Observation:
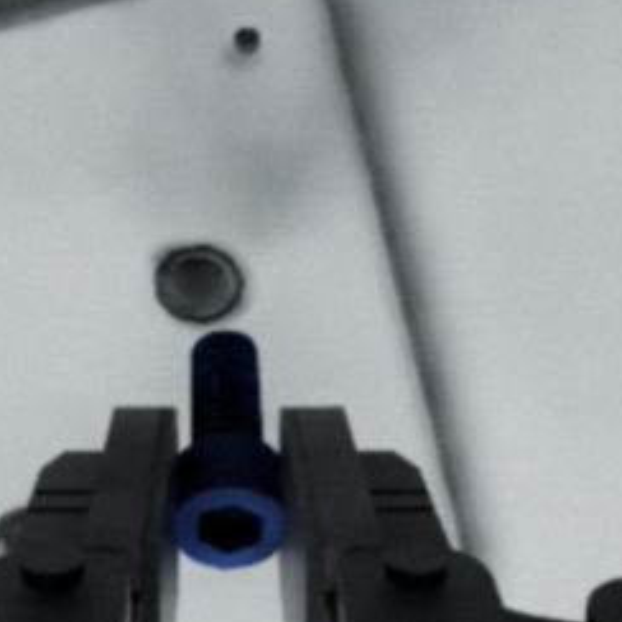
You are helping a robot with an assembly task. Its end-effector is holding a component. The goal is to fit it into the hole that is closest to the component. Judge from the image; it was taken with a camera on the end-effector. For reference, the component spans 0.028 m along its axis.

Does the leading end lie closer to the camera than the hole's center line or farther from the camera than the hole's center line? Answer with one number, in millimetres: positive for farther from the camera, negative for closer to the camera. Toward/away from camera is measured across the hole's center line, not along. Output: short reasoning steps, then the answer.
Leading end at [224, 352], hole at [198, 284]
Gap along the axis ≈ 14.9 mm
Pushed straight in, it lands at [223, 296]
Its miss has a component of 11.0 px farther from the camera
Scale that way ≈ 6.86 px/mm
Offset = 11.0 / 6.86 = 1.6 mm
Answer: 1.6

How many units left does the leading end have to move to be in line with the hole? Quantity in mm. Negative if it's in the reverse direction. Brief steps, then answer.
Leading end at [224, 352], hole at [198, 284]
Gap along the axis ≈ 14.9 mm
Pushed straight in, it lands at [223, 296]
Its miss has a component of 25.3 px right
Scale that way ≈ 7.66 px/mm
Offset = 25.3 / 7.66 = 3.3 mm
Answer: 3.3

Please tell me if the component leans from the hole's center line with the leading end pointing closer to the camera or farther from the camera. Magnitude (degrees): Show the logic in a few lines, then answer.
Leading end at [224, 352]
20 mm back along its center line: [228, 473]
If it were straight, that would be at [225, 444]
The difference has a component of 31.6 px farther from the camera
At about 7.82 px/mm, that's 31.6 / 7.82 = 4.0 mm
Its back end leans asin(4.0 / 20) = 12° that way, so its leading end points closer to the camera
Answer: Closer, 12°
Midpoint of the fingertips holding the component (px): [229, 518]
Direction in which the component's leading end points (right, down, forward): [-0.02, -0.56, 0.83]
